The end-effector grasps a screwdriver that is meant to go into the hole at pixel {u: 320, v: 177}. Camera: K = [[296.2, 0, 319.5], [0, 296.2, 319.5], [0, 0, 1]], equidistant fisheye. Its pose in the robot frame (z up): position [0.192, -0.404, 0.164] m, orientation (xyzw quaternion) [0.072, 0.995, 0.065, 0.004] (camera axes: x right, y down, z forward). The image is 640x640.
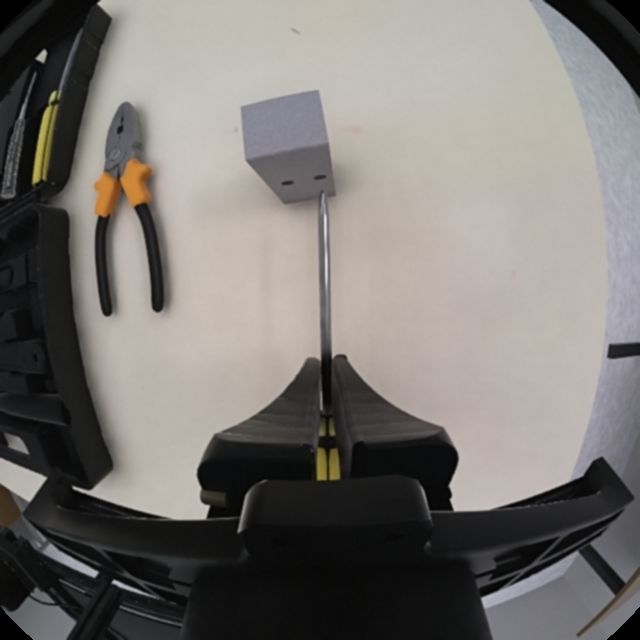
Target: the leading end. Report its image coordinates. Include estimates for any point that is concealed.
(322, 190)
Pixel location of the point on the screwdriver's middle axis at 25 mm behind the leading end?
(324, 250)
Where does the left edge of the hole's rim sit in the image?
(313, 178)
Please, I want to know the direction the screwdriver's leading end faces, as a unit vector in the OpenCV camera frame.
[-0.02, -0.99, -0.13]
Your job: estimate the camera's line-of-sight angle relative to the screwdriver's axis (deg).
72
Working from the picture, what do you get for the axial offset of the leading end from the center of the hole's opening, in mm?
9.3
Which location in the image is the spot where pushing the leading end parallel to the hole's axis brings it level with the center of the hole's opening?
(319, 169)
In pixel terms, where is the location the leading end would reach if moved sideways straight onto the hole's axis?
(323, 196)
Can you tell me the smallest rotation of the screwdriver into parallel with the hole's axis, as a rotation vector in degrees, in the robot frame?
[0, 0, 7]
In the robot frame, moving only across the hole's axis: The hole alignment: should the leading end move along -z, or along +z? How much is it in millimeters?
9.3 mm -z
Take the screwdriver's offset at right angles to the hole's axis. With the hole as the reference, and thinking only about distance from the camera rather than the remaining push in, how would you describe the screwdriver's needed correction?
Further from the camera
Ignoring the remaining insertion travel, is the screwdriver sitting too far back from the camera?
No.
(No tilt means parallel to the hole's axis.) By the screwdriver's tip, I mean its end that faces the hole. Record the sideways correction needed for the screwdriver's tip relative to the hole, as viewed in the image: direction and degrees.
Left, 7°
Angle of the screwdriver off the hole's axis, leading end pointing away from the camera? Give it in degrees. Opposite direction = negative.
0
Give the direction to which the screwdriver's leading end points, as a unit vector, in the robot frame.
[-0.12, -0.99, 0.00]
